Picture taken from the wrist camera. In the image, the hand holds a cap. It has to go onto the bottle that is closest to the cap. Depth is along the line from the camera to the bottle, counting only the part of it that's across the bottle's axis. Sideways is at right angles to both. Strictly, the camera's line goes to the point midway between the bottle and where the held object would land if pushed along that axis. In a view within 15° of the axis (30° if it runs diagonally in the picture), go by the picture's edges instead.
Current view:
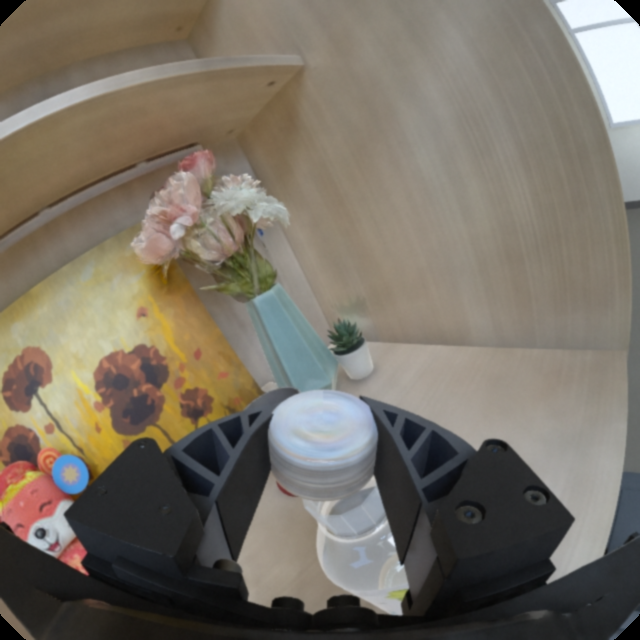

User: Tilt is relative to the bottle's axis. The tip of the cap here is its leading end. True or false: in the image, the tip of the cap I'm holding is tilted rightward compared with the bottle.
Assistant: False
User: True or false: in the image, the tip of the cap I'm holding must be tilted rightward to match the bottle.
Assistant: True
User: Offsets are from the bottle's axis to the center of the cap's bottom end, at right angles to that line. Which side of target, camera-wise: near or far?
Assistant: Far.
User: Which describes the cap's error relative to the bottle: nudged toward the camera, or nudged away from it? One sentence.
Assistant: It's nudged away from the camera.
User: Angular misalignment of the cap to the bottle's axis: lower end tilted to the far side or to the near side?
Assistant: Far side
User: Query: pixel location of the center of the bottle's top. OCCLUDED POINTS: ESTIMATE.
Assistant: [339, 482]
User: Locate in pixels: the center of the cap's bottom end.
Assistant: [323, 458]
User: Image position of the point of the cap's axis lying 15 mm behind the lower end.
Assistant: [323, 432]
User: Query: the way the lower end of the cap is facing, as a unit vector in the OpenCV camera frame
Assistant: [0.00, 0.92, 0.39]
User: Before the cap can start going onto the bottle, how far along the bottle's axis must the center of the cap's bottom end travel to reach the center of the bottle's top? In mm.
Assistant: 14 mm
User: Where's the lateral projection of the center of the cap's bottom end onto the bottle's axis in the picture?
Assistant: [324, 462]
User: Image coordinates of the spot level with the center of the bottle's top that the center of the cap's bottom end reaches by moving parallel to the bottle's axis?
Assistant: [337, 479]
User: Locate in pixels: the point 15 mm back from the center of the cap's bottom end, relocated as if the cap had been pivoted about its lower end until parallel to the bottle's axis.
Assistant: [305, 433]
